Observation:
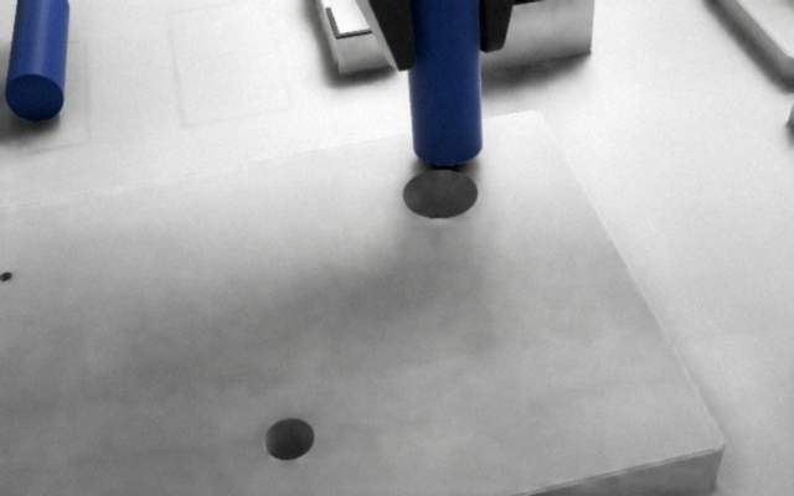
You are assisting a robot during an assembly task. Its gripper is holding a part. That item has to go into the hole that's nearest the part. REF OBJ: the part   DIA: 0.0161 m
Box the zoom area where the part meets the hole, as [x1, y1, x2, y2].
[280, 0, 620, 340]
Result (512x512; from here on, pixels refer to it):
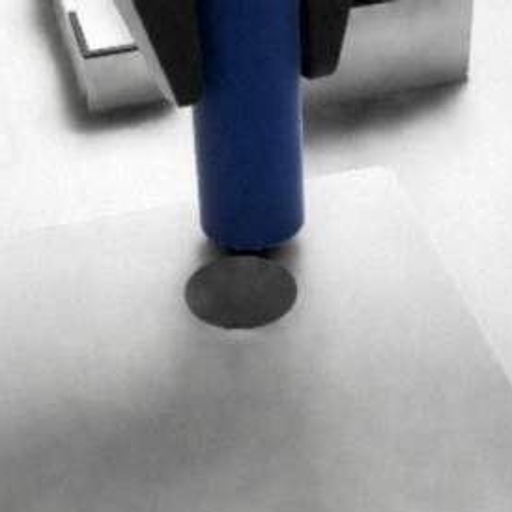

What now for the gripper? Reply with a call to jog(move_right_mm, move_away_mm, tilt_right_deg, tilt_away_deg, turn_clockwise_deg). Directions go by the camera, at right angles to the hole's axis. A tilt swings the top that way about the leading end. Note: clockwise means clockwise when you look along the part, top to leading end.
jog(-2.2, -13.1, 1, -4, 0)

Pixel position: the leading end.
[252, 221]

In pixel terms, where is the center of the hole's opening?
[240, 291]

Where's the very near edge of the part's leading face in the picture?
[253, 251]

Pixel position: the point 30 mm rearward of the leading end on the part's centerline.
[243, 46]

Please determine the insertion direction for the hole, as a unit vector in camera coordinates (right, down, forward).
[0.06, 0.73, 0.69]

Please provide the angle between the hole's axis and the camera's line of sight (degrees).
50°

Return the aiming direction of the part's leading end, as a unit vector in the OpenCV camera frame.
[0.08, 0.78, 0.63]

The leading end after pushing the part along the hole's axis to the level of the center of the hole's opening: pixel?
[252, 236]

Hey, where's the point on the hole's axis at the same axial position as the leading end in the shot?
[240, 276]
